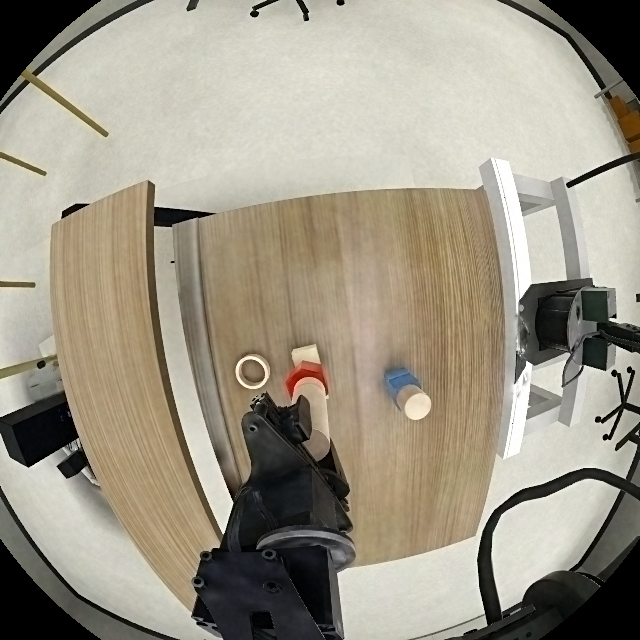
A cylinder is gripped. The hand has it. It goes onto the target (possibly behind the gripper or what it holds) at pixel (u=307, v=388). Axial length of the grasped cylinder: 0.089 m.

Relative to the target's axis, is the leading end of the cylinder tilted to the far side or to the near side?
near side
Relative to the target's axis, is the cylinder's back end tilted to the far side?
yes
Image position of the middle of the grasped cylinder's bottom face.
[309, 391]
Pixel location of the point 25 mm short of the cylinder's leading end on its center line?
[308, 402]
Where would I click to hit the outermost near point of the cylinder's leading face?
[310, 376]
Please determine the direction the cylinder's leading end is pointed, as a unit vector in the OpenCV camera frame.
[-0.01, -0.15, 0.99]
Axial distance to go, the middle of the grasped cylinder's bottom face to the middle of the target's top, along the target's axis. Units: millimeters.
Hard to tell at this size: about 0 to 12 mm. A closer look would help.
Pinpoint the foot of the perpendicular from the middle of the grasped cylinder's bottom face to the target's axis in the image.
[306, 391]
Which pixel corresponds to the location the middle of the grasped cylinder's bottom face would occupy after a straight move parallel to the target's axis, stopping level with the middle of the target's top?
[309, 388]
